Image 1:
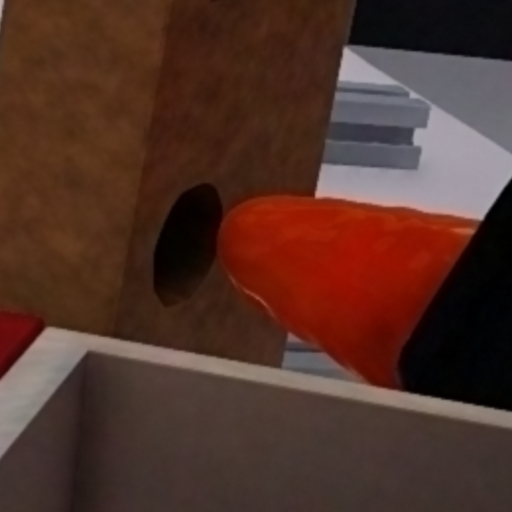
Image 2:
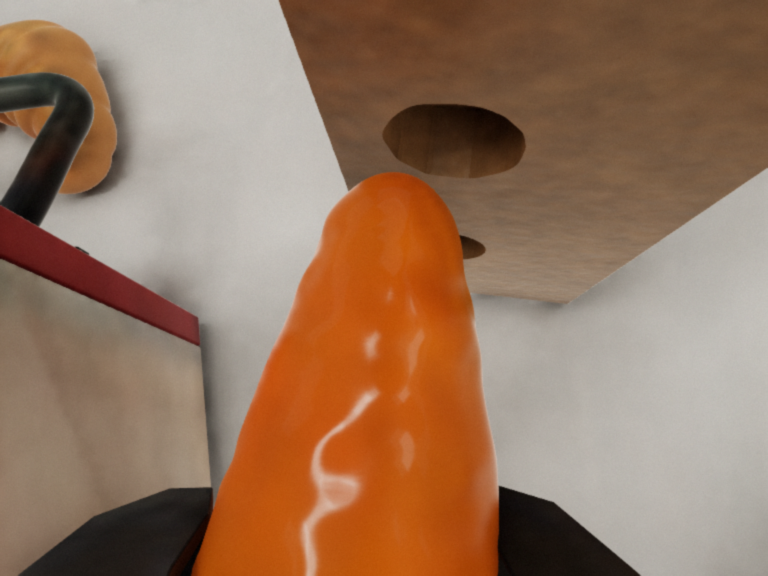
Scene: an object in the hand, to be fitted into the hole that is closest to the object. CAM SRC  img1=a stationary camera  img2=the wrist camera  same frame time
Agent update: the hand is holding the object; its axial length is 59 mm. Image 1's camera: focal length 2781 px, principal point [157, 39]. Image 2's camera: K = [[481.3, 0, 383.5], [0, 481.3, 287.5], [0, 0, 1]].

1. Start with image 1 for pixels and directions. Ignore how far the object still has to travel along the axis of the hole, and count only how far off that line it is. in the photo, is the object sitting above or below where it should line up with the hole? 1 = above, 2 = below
1
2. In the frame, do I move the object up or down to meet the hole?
down
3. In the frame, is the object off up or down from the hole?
up
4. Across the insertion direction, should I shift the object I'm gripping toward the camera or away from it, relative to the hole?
I should shift it away from the camera.
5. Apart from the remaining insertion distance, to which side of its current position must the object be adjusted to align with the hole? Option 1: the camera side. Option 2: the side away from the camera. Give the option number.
2
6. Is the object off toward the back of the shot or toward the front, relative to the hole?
Toward the front
